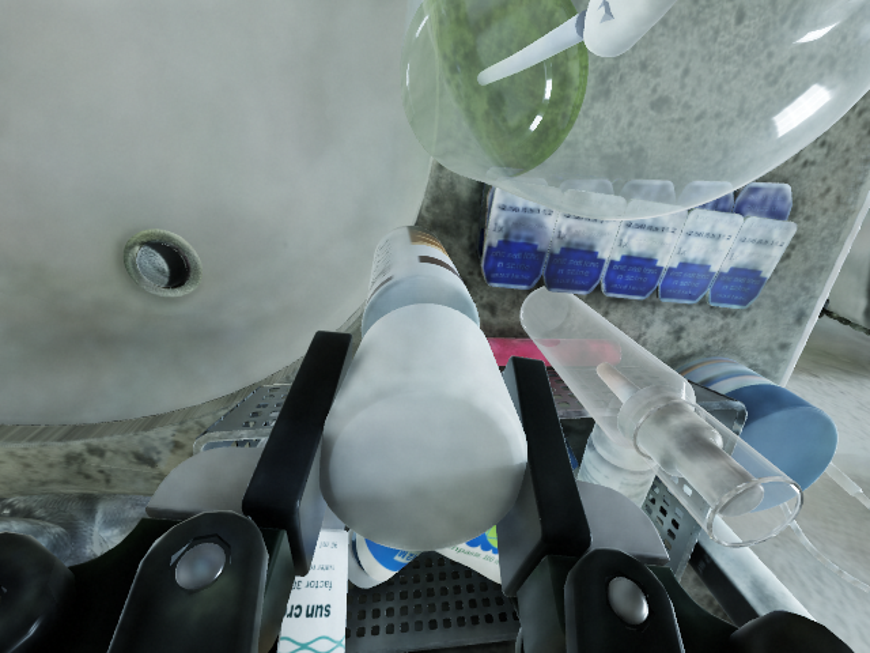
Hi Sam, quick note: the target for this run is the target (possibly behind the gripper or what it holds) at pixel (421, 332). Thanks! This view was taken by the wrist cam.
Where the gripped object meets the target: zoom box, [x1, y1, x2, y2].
[150, 190, 550, 590]
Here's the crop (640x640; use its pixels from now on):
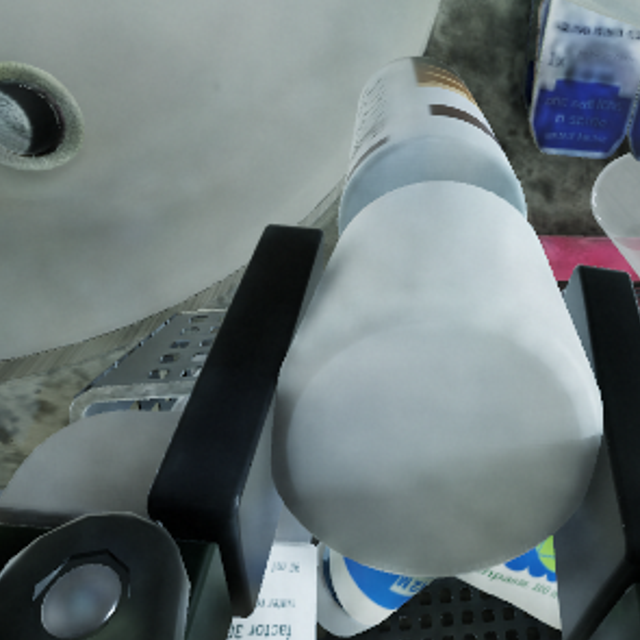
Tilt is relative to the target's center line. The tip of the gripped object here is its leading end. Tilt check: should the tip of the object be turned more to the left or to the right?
left
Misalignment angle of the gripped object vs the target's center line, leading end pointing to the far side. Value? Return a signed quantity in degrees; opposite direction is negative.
+6.9
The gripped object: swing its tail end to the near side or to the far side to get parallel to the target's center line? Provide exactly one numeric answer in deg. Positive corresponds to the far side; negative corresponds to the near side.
+6.9
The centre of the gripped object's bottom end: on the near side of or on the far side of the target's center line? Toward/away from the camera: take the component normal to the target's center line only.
Far side
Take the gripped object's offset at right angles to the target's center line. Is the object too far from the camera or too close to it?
Too far from the camera, by 2.1 mm.
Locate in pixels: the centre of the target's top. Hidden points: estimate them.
[433, 226]
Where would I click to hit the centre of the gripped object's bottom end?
[438, 284]
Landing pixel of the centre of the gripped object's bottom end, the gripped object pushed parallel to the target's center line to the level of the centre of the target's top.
[431, 237]
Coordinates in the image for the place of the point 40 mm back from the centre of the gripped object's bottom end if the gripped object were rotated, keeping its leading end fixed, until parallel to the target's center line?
[466, 489]
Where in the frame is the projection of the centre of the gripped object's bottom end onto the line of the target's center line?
[440, 272]
